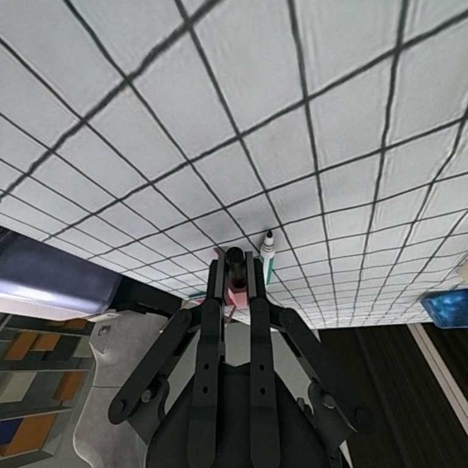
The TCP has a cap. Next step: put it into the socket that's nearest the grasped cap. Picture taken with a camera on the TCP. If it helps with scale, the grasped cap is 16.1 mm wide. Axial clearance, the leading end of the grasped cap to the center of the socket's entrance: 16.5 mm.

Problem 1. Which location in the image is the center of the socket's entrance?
(239, 280)

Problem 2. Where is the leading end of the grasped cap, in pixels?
(238, 271)

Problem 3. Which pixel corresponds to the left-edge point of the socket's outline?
(231, 281)

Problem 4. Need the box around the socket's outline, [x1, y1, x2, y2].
[231, 272, 247, 288]

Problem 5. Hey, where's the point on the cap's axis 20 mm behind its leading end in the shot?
(236, 264)

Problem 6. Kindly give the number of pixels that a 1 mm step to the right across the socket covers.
1.0

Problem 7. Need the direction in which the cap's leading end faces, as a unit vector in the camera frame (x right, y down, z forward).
[0.08, 0.47, 0.88]

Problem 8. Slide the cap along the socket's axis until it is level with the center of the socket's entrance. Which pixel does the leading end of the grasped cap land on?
(239, 277)

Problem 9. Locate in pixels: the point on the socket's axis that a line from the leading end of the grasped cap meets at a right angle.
(238, 273)

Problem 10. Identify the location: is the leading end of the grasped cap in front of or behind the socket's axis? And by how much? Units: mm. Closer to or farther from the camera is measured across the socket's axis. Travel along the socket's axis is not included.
3 mm behind

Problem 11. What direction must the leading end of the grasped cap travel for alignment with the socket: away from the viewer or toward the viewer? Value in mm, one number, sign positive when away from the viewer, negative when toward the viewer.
-3

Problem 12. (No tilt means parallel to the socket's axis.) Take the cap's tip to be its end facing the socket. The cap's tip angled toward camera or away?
away
